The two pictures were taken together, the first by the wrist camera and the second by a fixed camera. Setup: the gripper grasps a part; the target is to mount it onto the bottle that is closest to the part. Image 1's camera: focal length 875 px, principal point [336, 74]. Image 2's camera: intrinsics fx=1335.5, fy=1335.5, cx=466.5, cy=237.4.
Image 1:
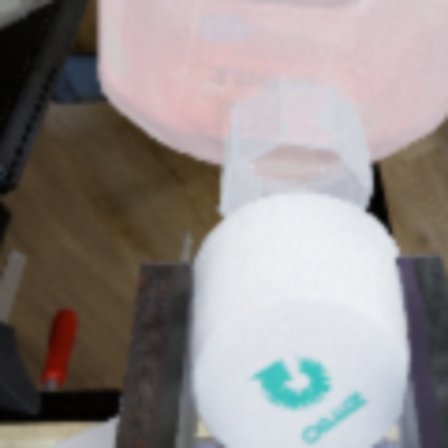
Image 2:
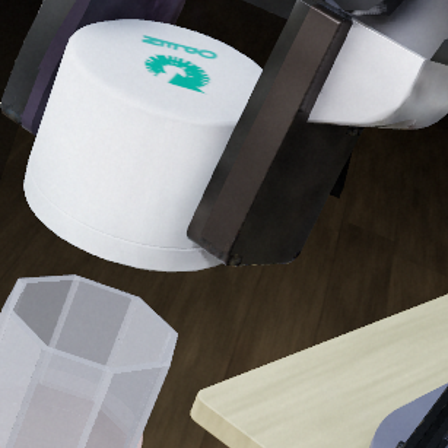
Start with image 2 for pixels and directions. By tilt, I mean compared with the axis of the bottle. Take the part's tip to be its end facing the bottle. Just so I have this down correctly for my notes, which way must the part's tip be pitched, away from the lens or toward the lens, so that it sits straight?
Toward
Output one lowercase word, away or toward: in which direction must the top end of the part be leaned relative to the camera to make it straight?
away
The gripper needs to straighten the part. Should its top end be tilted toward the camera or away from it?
away
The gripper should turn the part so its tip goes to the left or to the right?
So the tip goes to the left.
